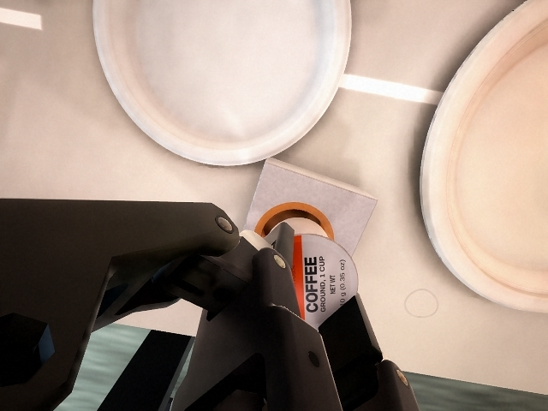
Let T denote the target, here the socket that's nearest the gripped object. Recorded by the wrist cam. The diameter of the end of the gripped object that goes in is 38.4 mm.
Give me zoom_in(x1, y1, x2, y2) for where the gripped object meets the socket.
zoom_in(240, 190, 370, 320)
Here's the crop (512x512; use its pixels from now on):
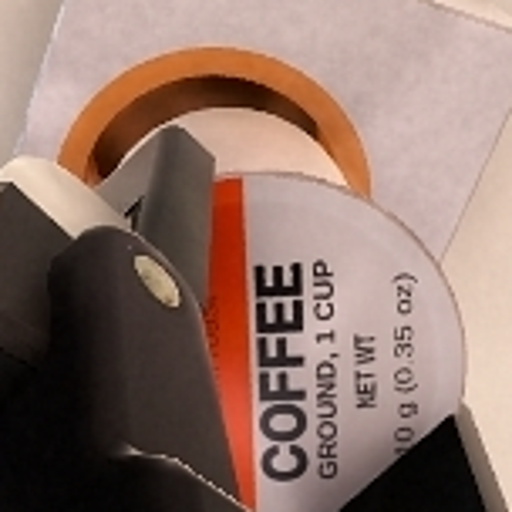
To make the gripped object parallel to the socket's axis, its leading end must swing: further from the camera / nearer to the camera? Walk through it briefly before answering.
If it were straight, the gripped object would be seen about 25° from end-on
It's seen about 21° from end-on
Its rear end leans 25 - 21 = 4° nearer to the camera, so its leading end points further from the camera
=> Nearer
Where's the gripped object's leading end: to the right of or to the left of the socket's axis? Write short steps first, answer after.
Leading end at [225, 228], socket at [211, 200]
Gap along the axis ≈ 10.9 mm
Pushed straight in, it lands at [221, 200]
Its miss has a component of 10.7 px to the right
Scale that way ≈ 6.19 px/mm
Offset = 10.7 / 6.19 = 1.7 mm
=> Right
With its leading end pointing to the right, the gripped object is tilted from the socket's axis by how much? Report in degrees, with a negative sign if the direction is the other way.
-1
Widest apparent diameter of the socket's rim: 261 px
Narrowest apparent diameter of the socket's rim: 241 px
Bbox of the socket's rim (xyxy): [81, 76, 342, 317]
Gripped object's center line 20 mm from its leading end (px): [236, 281]
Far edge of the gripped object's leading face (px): [239, 344]
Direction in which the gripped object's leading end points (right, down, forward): [0.02, -0.19, 0.98]
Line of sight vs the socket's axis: 23 degrees
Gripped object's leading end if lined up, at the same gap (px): [214, 229]
